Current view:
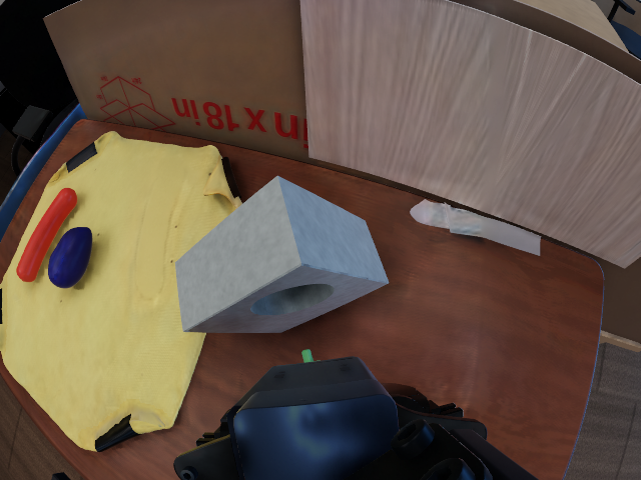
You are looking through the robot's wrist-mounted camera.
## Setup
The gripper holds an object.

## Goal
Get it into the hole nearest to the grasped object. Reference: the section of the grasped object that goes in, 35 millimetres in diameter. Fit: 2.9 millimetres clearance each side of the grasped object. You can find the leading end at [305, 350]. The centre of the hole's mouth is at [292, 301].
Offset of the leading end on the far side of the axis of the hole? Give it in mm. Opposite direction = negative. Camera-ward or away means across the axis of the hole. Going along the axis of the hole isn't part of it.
9
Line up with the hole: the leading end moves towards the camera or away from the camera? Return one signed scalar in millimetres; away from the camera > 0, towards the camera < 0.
-9
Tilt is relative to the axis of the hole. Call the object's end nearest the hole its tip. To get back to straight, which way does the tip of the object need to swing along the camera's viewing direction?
Toward the camera
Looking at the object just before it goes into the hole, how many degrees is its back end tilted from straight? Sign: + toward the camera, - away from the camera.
+6°
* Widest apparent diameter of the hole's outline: 86 px
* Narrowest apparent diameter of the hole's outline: 24 px
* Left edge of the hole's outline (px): [251, 311]
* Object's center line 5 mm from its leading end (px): [308, 359]
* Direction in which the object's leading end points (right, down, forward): [-0.27, -0.81, 0.52]
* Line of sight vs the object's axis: 77°
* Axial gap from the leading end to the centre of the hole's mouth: 23 mm
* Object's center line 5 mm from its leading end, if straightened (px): [308, 360]
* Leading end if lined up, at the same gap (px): [305, 347]
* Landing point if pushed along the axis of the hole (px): [293, 306]
